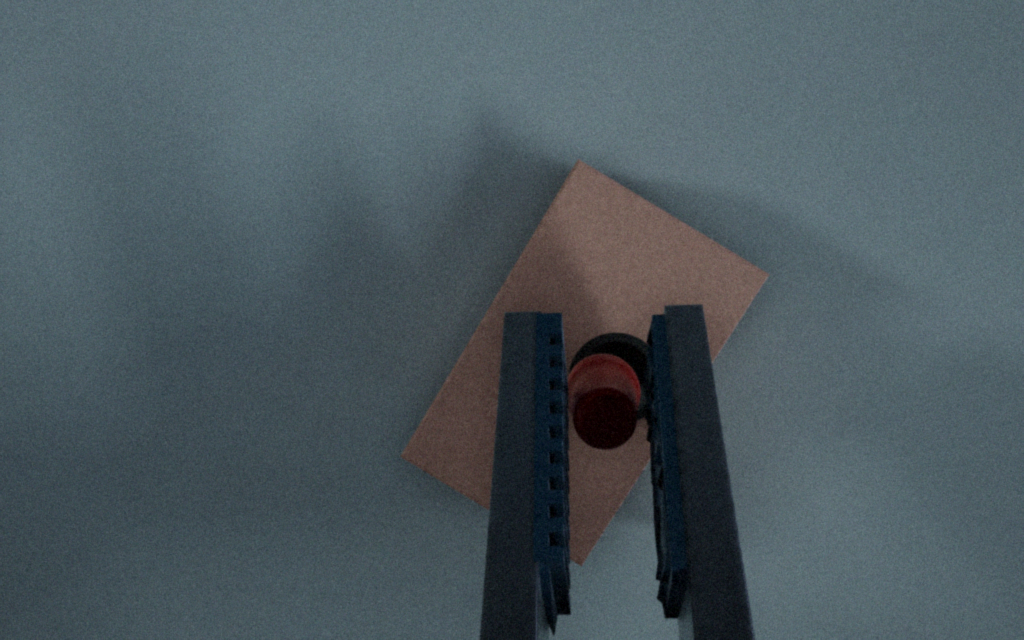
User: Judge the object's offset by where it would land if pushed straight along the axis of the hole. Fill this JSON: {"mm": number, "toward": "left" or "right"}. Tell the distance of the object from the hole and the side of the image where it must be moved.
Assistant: {"mm": 2.9, "toward": "right"}

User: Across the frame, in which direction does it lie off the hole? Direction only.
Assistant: left

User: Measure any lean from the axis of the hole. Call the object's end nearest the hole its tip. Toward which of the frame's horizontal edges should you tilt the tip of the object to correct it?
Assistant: Toward the top edge

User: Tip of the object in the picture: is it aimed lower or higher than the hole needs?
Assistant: lower

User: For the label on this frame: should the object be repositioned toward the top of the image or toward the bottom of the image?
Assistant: Top

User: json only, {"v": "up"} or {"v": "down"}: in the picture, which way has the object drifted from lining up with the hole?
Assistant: {"v": "down"}

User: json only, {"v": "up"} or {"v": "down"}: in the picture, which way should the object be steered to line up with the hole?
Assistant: {"v": "up"}
